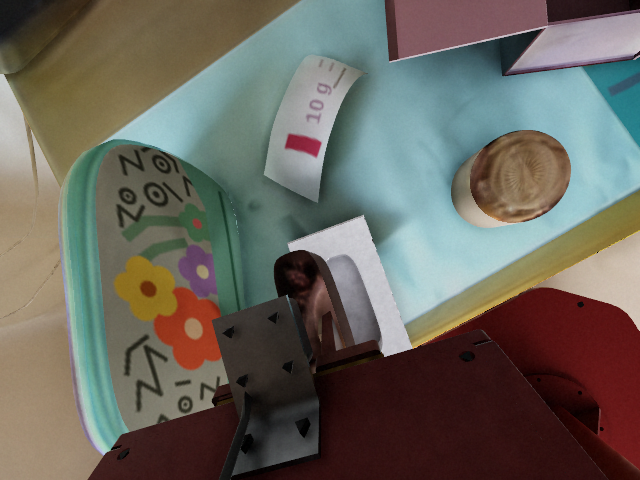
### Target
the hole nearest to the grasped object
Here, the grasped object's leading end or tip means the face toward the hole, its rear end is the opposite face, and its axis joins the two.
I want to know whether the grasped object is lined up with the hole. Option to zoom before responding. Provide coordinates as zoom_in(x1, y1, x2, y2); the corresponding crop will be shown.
zoom_in(260, 200, 490, 430)
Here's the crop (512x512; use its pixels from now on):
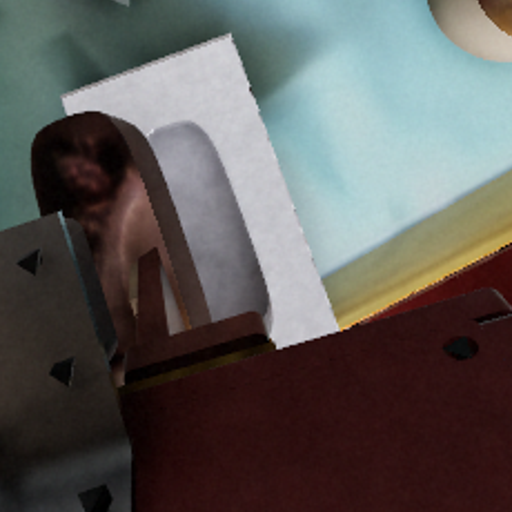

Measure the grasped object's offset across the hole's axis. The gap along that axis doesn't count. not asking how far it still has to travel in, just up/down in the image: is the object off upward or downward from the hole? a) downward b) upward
b

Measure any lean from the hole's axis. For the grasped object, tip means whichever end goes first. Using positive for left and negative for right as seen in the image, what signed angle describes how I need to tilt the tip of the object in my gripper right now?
4°

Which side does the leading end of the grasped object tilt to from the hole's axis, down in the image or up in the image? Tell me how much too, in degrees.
6 deg down

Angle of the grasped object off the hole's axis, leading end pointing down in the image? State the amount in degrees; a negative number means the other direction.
+6

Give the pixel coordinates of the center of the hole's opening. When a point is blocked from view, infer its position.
(205,236)

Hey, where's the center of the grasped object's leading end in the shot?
(141,252)

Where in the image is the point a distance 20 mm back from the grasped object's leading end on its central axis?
(127,260)

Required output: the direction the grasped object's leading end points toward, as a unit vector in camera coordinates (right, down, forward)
[0.20, 0.11, 0.97]

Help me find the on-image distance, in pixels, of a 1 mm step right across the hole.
2.9

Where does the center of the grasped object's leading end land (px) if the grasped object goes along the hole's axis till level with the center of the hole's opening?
(153,229)

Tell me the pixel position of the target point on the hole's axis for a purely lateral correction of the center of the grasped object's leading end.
(202,260)
